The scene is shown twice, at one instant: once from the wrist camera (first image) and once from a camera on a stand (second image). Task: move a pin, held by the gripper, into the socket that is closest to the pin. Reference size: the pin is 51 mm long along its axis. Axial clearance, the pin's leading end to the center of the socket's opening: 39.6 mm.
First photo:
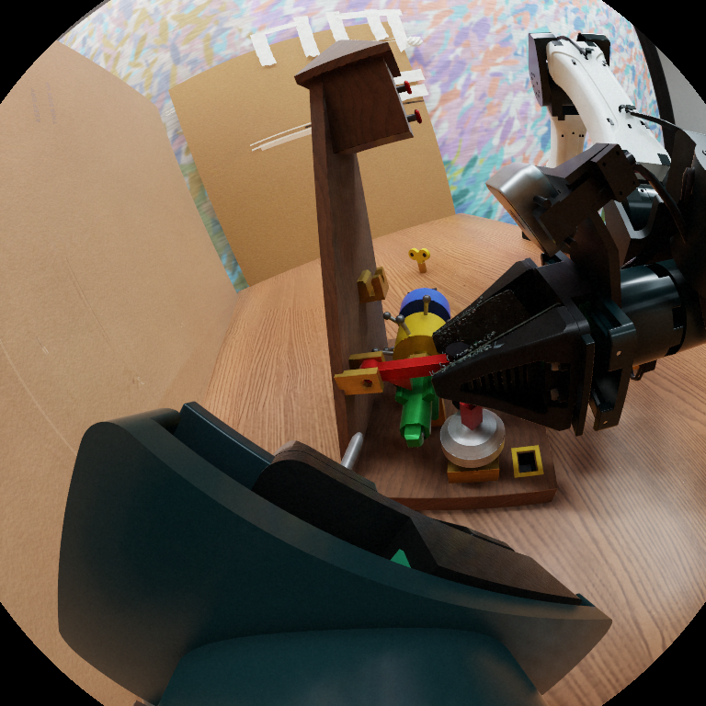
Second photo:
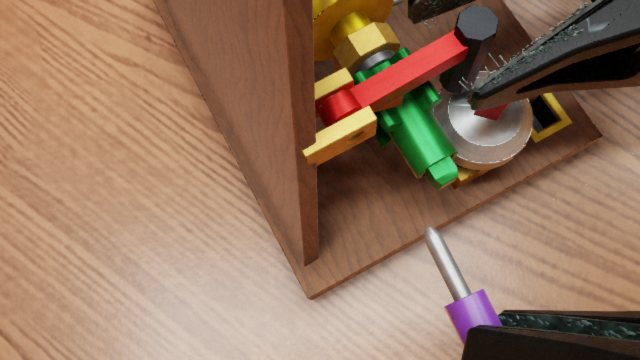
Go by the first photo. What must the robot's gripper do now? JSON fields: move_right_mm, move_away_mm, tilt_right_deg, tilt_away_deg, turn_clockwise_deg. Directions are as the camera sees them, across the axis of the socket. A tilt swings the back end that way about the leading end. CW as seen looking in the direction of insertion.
{"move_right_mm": -3.5, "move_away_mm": 2.9, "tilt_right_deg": 6, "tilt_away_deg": 0, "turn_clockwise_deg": 0}
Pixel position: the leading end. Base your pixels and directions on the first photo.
(359, 433)
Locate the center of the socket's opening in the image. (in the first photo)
(367, 384)
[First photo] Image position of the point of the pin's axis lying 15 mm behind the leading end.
(350, 456)
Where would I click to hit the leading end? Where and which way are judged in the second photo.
(427, 227)
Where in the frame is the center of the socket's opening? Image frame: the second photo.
(357, 137)
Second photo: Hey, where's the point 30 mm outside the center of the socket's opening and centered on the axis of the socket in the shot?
(401, 210)
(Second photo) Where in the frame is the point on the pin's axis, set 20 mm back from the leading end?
(455, 283)
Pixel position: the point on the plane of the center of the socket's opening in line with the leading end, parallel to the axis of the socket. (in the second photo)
(368, 130)
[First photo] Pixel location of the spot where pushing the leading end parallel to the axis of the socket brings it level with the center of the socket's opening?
(373, 382)
